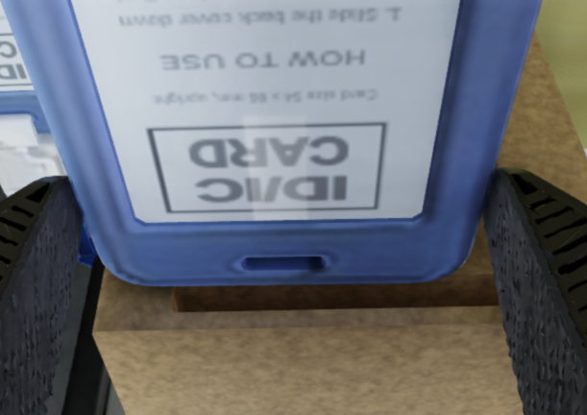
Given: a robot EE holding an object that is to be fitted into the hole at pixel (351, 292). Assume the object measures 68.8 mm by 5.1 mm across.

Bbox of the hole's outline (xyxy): [169, 273, 539, 312]
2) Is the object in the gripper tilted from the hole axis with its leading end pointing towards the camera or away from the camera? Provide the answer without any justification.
Away
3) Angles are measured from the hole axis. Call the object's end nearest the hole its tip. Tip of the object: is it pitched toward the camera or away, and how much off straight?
Away, 2°
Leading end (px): (284, 276)
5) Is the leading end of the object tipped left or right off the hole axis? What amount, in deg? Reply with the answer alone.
0°
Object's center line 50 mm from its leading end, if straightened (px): (275, 71)
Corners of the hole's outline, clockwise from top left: (173, 281), (530, 273), (539, 304), (169, 312)
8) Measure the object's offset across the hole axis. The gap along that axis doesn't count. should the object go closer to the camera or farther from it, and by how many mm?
closer to the camera, 1.3 mm
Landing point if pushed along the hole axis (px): (285, 286)
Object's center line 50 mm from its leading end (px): (274, 78)
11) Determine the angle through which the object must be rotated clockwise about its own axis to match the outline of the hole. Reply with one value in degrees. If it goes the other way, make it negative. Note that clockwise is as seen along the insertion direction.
-1
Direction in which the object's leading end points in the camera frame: [0.05, 0.64, 0.77]
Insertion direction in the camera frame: [0.04, 0.66, 0.75]
